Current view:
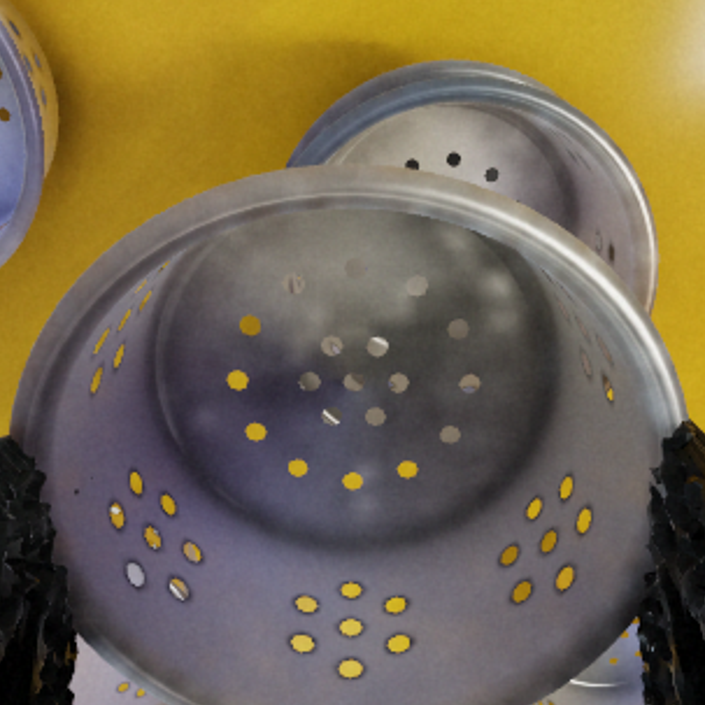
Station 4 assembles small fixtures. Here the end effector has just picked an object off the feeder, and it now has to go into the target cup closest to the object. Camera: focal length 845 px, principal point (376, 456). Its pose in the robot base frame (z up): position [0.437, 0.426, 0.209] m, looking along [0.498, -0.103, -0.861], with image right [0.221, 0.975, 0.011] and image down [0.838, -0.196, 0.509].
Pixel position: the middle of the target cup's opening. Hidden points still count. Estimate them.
(456, 297)
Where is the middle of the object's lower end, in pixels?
(354, 380)
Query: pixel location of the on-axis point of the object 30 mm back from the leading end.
(353, 488)
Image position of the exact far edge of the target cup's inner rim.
(469, 455)
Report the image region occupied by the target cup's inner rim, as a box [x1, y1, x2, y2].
[274, 102, 639, 453]
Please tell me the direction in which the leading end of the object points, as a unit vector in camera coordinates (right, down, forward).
[-0.02, -0.50, 0.87]
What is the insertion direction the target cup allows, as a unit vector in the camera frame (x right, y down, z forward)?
[-0.01, -0.51, 0.86]
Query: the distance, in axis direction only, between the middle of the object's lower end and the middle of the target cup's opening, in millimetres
36.4 mm
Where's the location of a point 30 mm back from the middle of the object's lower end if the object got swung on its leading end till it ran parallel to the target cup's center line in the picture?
(350, 492)
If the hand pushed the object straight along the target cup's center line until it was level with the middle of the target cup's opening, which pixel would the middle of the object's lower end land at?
(356, 295)
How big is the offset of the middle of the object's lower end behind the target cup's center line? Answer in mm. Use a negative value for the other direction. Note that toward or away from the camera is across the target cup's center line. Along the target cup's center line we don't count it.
-2.8
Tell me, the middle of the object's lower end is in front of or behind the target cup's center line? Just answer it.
In front
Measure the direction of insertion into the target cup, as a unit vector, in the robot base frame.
[0.00, 0.00, -1.00]
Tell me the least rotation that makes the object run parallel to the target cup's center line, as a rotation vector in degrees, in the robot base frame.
[1, 1, 0]
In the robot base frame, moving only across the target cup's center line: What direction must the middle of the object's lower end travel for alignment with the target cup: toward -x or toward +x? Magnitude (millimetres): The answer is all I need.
+x, 4.5 mm
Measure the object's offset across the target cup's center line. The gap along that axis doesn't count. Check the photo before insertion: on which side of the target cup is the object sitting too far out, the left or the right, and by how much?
The left, 18.2 mm
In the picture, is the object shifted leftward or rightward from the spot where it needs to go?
It's shifted leftward.
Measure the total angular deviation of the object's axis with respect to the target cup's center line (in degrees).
1 deg
